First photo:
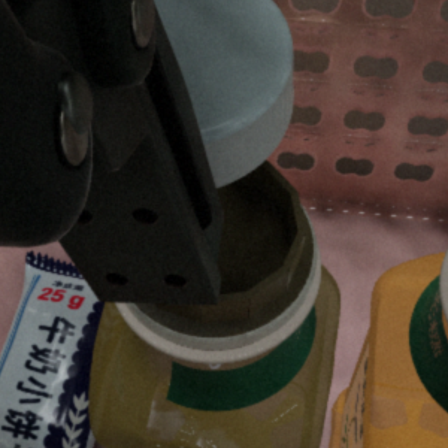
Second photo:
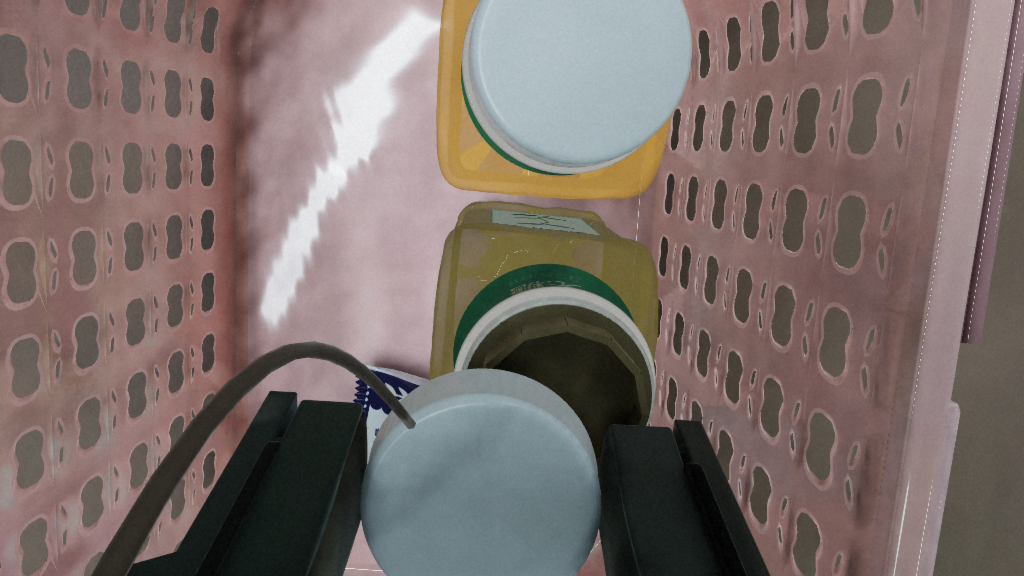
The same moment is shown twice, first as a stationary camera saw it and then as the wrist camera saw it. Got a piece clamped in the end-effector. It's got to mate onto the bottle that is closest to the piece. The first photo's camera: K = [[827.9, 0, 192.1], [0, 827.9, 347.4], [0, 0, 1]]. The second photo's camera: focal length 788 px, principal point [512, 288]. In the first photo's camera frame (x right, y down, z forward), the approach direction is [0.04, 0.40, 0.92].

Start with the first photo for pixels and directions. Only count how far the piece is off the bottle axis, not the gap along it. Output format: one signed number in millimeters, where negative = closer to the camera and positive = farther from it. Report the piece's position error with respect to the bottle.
15.3
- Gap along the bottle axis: 14.5 mm
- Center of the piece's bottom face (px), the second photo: [482, 477]
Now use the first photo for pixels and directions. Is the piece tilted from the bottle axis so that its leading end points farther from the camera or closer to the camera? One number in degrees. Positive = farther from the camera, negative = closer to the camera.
-1
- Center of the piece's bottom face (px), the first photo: [179, 101]
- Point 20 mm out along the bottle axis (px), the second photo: [571, 452]
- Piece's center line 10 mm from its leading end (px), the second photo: [481, 504]
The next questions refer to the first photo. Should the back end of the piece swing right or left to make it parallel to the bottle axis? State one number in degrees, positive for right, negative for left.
1
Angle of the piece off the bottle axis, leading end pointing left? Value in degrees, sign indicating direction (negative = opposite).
-1
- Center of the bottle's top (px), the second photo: [561, 411]
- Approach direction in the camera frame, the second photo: [-0.02, -0.18, 0.98]
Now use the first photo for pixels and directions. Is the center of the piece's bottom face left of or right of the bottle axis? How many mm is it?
Left, 4.6 mm
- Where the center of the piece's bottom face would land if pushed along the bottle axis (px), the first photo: [183, 153]
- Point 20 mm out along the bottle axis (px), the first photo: [210, 153]
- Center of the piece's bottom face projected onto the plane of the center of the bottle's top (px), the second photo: [483, 445]
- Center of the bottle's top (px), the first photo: [213, 221]
